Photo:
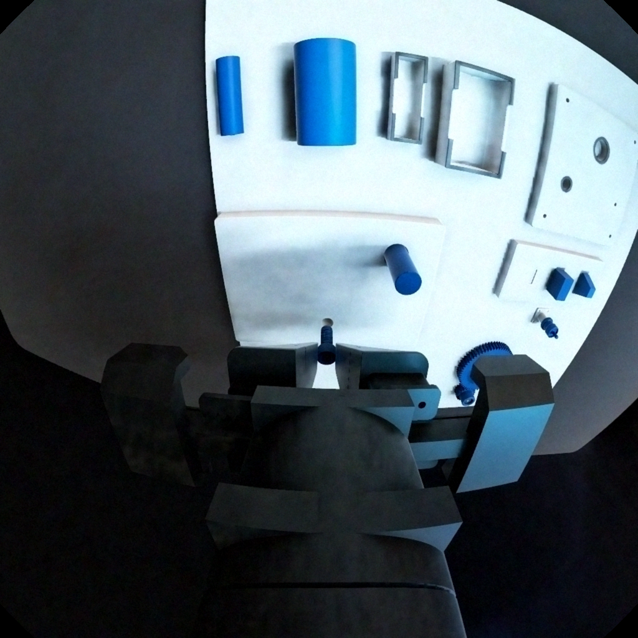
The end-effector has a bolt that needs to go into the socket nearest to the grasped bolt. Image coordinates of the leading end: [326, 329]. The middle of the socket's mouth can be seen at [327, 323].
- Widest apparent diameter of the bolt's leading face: 12 px
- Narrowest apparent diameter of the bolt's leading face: 9 px
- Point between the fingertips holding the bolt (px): [328, 348]
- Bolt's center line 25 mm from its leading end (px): [326, 355]
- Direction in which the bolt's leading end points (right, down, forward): [0.03, -0.61, 0.80]
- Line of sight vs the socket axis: 39 deg
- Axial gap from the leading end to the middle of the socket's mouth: 18 mm
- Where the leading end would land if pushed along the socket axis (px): [327, 313]
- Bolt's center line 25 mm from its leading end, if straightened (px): [326, 355]

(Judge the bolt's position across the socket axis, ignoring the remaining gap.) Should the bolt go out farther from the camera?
Yes

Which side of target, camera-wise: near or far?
Near.
